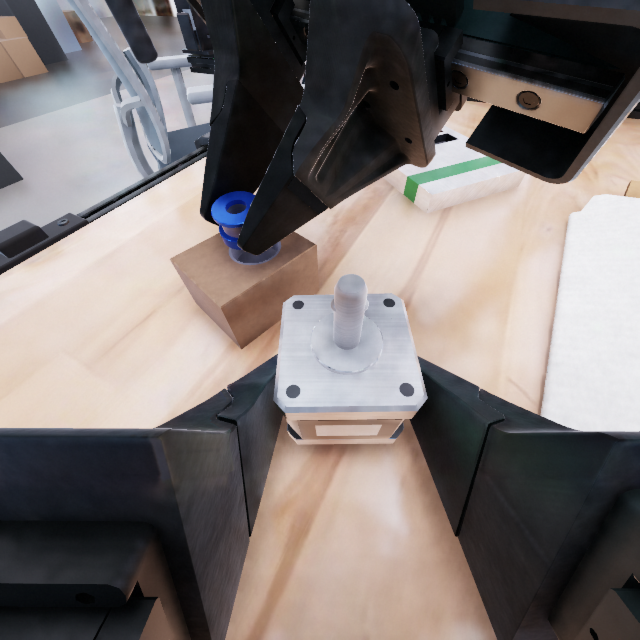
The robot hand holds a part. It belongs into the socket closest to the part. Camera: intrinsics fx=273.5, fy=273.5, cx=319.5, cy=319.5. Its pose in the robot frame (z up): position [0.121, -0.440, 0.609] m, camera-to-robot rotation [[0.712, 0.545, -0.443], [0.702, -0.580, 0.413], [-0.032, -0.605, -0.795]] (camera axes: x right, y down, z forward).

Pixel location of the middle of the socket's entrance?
[255, 247]

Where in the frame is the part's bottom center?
[245, 233]

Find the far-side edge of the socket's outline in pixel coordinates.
[251, 233]

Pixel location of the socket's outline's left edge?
[231, 252]

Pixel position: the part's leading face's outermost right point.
[267, 228]

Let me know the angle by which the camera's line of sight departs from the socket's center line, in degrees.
53.8

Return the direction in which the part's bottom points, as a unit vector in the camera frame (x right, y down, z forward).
[0.02, 0.49, 0.87]

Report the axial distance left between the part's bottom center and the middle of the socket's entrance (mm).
8.2

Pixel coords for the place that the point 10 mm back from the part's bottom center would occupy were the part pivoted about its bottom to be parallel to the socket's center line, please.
[239, 212]

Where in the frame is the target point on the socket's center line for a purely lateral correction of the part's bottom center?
[250, 232]

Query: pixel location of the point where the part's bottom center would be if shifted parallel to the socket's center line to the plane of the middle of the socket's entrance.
[249, 248]

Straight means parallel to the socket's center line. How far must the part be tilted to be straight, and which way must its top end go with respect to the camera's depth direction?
7.9 degrees, top end away from the camera

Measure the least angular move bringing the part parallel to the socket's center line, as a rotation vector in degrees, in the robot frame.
[-5, -6, 0]

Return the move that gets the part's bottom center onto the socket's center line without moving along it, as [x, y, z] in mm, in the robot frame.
[1.2, 2.3, 0.0]

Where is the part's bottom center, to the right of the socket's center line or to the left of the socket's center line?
left

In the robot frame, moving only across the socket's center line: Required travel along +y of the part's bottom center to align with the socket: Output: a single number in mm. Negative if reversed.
+2.3
